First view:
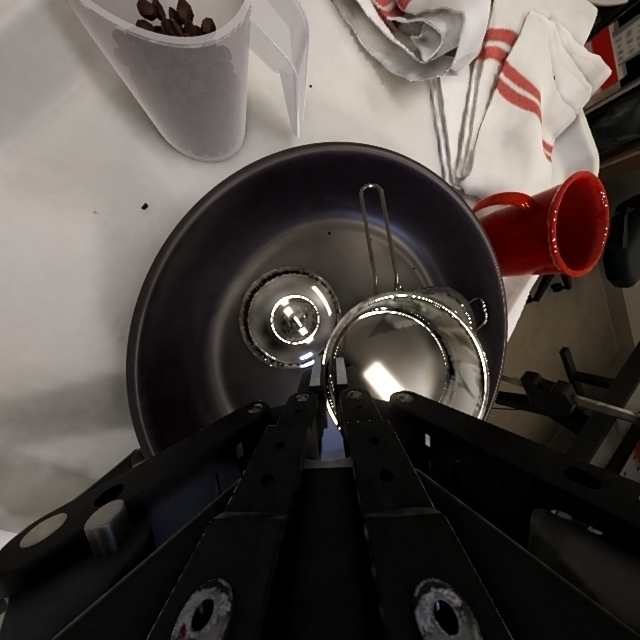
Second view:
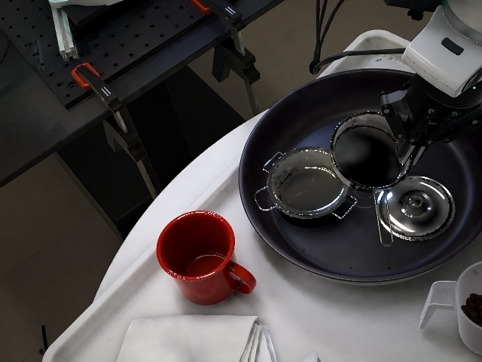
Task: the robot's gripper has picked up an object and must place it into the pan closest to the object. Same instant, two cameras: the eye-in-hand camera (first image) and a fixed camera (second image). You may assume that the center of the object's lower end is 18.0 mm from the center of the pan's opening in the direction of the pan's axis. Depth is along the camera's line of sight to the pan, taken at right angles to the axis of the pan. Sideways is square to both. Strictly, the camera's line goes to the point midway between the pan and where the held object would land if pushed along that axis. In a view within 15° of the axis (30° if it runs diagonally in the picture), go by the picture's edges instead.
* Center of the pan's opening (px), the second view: (366, 165)
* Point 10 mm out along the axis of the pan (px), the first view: (385, 368)
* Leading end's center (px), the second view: (367, 157)
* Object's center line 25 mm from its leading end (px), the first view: (407, 374)
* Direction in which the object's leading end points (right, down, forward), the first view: [-0.04, 0.12, 0.99]

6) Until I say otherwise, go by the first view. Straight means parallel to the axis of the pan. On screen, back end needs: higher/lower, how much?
Lower, 4°

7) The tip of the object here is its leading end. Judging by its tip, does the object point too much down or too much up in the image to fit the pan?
down
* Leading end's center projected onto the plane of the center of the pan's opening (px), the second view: (367, 166)

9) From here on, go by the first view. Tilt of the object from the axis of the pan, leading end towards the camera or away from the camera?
Away

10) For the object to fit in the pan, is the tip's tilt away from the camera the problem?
Yes
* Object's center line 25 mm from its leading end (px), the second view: (372, 149)
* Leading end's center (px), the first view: (389, 369)
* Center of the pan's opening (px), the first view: (377, 364)
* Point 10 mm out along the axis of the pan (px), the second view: (365, 160)
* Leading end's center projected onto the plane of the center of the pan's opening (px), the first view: (374, 361)
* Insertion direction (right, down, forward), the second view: [0.16, 0.56, 0.81]

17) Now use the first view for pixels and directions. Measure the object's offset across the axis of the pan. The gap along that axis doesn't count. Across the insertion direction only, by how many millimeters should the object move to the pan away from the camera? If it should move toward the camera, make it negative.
+3.0 mm

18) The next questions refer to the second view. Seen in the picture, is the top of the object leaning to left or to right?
right
